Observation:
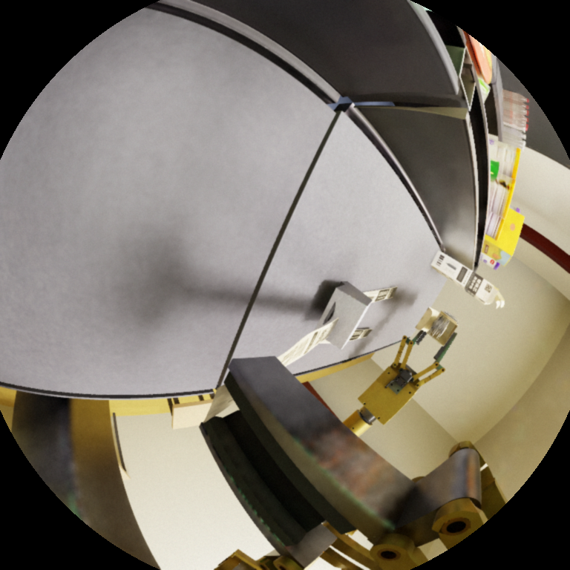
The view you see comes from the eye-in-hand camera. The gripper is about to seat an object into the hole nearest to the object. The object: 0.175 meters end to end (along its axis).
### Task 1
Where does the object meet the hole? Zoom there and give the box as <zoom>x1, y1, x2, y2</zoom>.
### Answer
<zoom>270, 290, 370, 390</zoom>
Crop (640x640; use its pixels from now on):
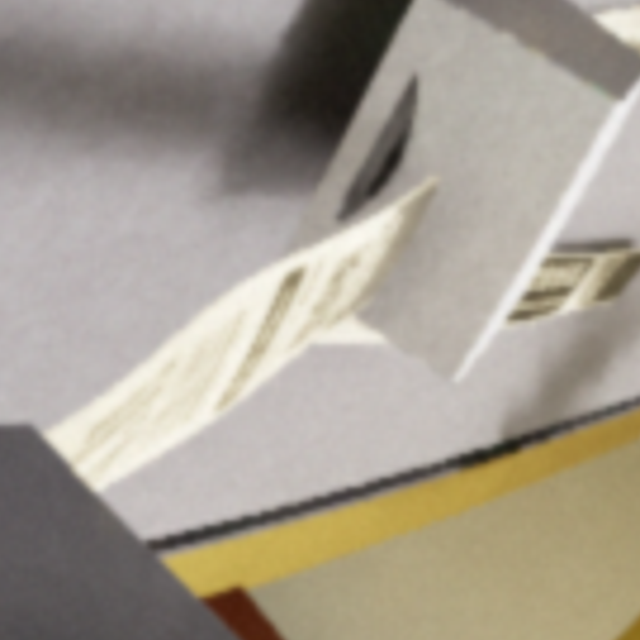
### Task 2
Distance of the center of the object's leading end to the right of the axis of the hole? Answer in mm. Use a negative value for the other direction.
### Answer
7.3
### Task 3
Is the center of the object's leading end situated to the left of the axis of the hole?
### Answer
No
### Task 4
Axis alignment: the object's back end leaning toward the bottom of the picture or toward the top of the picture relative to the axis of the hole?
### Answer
Up
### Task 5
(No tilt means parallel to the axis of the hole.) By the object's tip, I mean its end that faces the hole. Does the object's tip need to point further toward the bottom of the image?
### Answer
No
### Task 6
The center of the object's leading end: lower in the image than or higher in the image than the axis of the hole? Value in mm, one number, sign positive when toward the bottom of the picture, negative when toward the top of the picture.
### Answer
12.2
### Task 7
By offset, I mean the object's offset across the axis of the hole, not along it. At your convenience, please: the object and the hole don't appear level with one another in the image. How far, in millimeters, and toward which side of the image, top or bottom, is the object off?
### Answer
Toward the bottom, 12.2 mm
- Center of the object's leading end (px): (407, 240)
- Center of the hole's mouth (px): (385, 155)
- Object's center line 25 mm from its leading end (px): (365, 272)
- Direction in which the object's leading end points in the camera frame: [0.47, -0.01, 0.88]
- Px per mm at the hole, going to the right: 5.4
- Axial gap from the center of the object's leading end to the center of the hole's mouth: 7.9 mm
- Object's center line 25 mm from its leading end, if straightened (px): (356, 284)
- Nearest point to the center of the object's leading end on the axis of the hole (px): (370, 165)
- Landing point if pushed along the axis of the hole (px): (422, 227)
